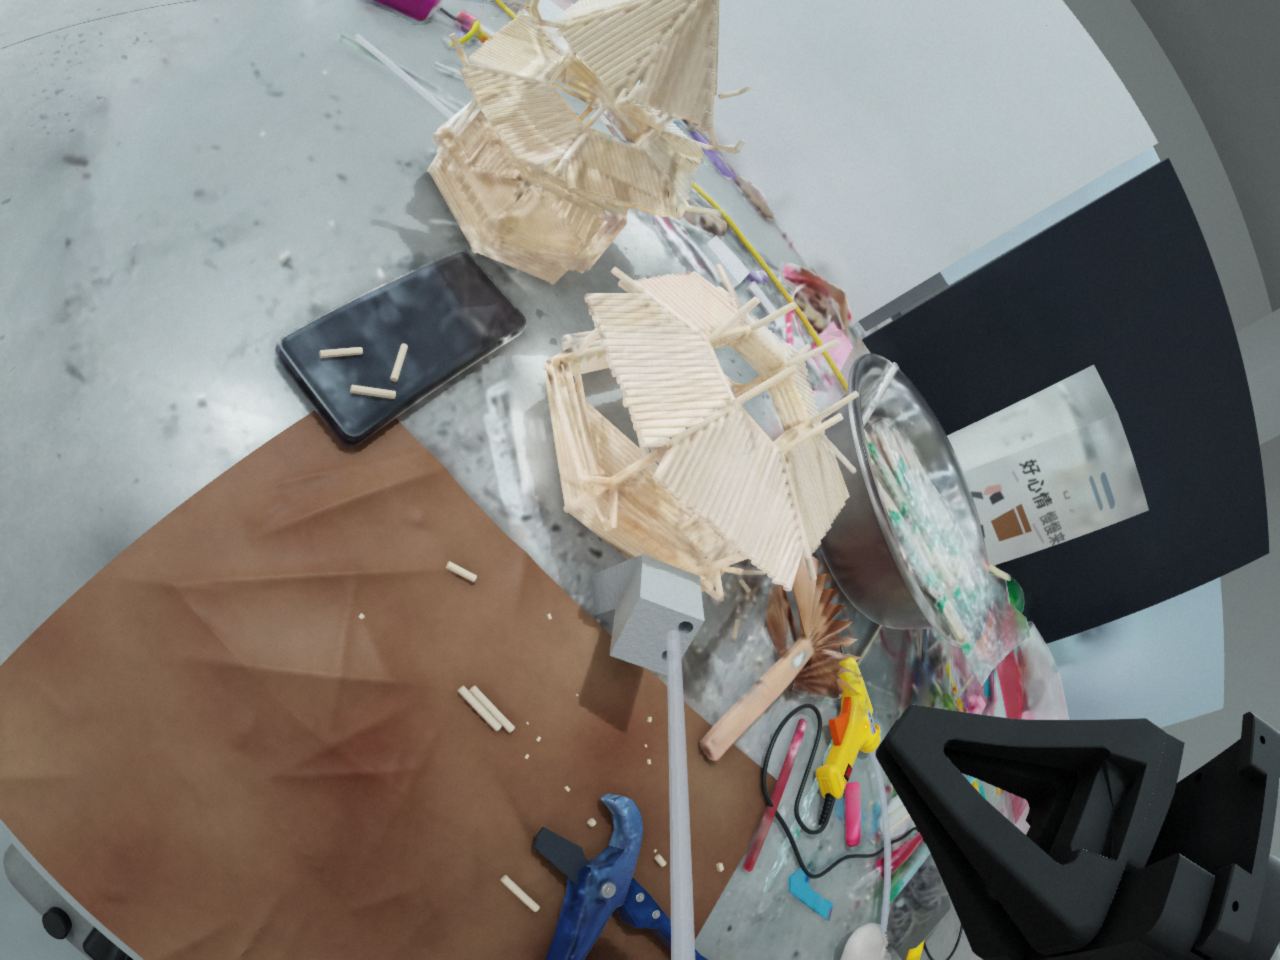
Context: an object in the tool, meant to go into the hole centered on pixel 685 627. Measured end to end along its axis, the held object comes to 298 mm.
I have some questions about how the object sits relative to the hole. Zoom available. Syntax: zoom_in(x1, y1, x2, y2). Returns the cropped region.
zoom_in(600, 580, 700, 680)
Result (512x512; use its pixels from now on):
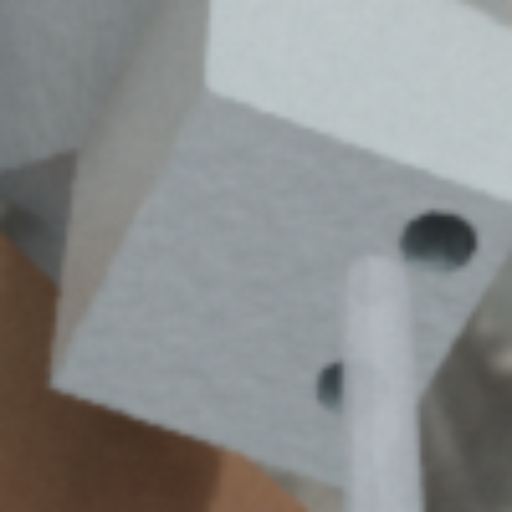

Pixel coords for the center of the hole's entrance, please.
(438, 243)

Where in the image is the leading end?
(374, 282)

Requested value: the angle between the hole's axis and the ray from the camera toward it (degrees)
36 degrees

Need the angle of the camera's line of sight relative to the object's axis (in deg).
37 degrees

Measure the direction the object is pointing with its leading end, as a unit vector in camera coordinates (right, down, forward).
[0.03, -0.35, 0.94]

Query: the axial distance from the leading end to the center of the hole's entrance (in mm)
1.7 mm

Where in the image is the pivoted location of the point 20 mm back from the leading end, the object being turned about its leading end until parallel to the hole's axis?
(378, 404)

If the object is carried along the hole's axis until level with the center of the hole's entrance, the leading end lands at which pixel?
(374, 272)

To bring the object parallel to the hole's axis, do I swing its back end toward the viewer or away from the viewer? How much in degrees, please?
0 degrees

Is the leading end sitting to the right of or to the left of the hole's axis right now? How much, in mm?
left, 6.6 mm

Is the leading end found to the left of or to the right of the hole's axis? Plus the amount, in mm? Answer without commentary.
left, 6.6 mm

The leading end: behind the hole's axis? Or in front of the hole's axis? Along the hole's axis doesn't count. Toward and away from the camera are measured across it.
behind

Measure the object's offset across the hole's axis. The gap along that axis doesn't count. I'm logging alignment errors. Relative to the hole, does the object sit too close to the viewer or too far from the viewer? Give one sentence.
It sits too far from the viewer.
